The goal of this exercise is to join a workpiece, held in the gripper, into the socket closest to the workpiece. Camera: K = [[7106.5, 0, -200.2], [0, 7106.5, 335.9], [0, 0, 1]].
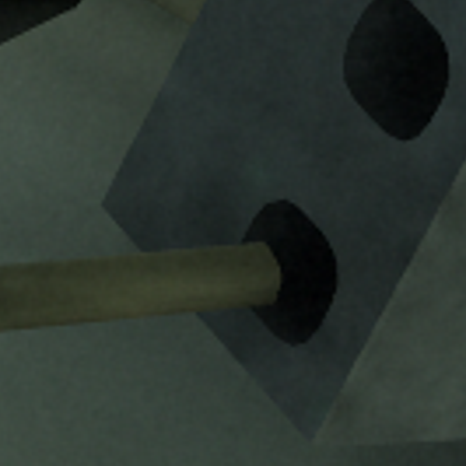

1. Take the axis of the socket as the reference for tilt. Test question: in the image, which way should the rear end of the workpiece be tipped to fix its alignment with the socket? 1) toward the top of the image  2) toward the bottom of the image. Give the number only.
1
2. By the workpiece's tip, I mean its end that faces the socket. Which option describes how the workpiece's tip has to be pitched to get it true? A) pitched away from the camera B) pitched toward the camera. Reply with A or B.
A
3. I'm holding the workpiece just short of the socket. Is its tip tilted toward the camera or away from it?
Toward the camera.
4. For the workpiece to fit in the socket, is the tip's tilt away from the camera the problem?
No
